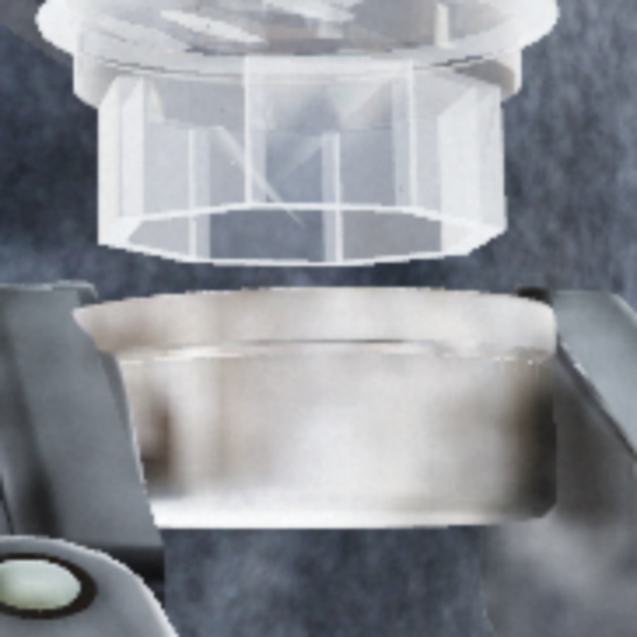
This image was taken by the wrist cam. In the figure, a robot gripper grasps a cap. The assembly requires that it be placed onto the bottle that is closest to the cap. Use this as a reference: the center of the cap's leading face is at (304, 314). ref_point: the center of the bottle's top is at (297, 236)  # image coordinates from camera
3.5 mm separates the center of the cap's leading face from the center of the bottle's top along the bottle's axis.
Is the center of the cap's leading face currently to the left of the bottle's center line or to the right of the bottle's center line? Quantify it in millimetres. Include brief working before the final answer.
Leading end at (304, 314), bottle at (297, 236)
Gap along the axis ≈ 3.5 mm
Pushed straight on, it lands at (303, 255)
Its miss has a component of 5.4 px to the right
Scale that way ≈ 17.47 px/mm
Offset = 5.4 / 17.47 = 0.3 mm
Final answer: 0.3 mm right
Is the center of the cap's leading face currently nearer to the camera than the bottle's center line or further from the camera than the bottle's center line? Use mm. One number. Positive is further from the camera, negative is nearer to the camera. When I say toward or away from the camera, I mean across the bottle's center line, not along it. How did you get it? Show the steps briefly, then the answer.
Leading end at (304, 314), bottle at (297, 236)
Gap along the axis ≈ 3.5 mm
Pushed straight on, it lands at (303, 255)
Its miss has a component of 18.8 px further from the camera
Scale that way ≈ 2.68 px/mm
Offset = 18.8 / 2.68 = 7.0 mm
Final answer: 7.0
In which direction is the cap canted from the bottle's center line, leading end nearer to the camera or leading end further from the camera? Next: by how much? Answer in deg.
2° nearer
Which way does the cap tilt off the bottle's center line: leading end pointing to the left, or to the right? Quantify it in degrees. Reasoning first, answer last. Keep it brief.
Leading end at (304, 314)
10 mm back along its center line: (311, 487)
If it were straight, that would be at (307, 486)
The difference has a component of 3.7 px to the right
At about 17.49 px/mm, that's 3.7 / 17.49 = 0.2 mm
Its back end leans asin(0.2 / 10) = 1° that way, so its leading end points to the left
Final answer: 1° left
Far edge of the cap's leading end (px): (304, 338)
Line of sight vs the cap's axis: 84°
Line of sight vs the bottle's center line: 81°
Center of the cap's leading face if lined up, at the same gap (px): (298, 298)
